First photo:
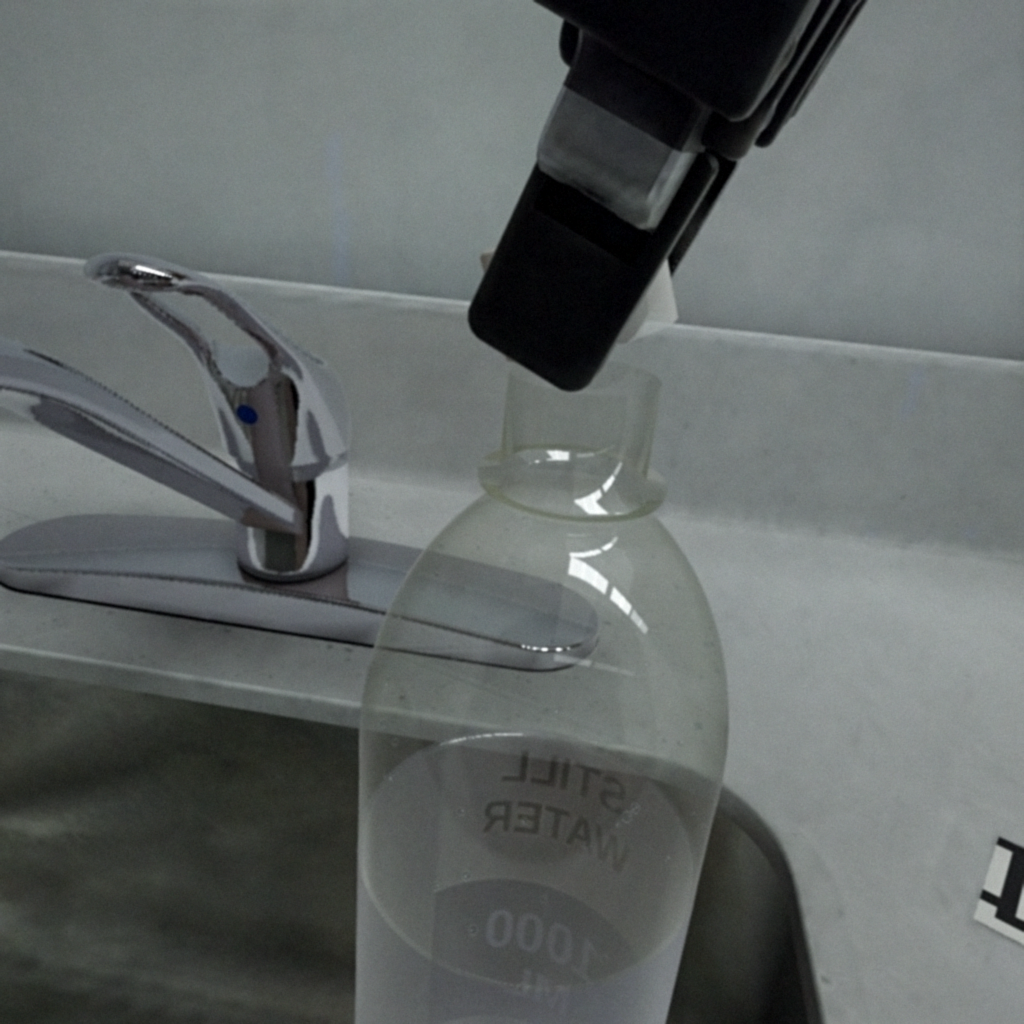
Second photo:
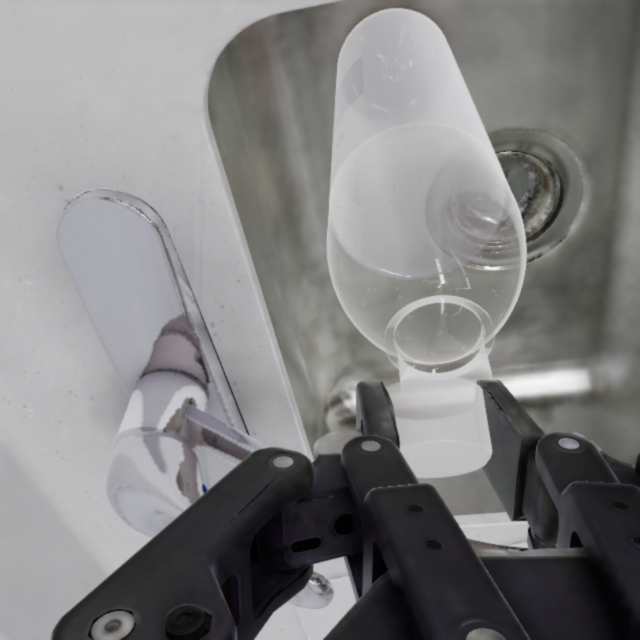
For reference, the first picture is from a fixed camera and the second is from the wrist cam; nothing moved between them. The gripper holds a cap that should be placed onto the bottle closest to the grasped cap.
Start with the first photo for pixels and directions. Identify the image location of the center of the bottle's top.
(572, 472)
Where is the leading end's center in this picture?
(590, 336)
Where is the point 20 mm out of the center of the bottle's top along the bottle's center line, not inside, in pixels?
(586, 359)
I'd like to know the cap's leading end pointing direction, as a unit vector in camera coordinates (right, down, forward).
[0.25, 0.91, 0.32]
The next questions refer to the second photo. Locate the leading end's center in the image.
(428, 399)
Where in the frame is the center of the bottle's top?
(439, 342)
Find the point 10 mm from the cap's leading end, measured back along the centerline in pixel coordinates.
(432, 433)
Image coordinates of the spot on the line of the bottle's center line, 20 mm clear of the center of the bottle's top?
(447, 390)
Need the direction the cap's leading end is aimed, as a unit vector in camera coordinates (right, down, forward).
[-0.01, -0.85, 0.52]
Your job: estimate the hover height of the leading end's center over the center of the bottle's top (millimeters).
23 mm
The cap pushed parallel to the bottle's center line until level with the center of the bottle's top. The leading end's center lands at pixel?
(421, 344)
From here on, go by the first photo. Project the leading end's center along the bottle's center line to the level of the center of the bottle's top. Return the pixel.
(575, 462)
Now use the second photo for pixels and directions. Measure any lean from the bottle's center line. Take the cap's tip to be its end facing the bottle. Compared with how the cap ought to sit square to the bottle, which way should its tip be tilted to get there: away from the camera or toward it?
Away from the camera
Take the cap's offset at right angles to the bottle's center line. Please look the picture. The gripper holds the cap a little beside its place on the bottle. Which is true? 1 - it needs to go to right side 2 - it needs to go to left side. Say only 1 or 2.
1
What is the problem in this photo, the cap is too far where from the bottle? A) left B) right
A
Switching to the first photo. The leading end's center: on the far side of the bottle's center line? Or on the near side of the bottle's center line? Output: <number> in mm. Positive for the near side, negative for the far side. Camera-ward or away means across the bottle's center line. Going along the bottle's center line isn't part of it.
-5
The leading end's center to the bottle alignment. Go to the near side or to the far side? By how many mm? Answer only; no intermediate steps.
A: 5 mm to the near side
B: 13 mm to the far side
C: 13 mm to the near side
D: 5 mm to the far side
A
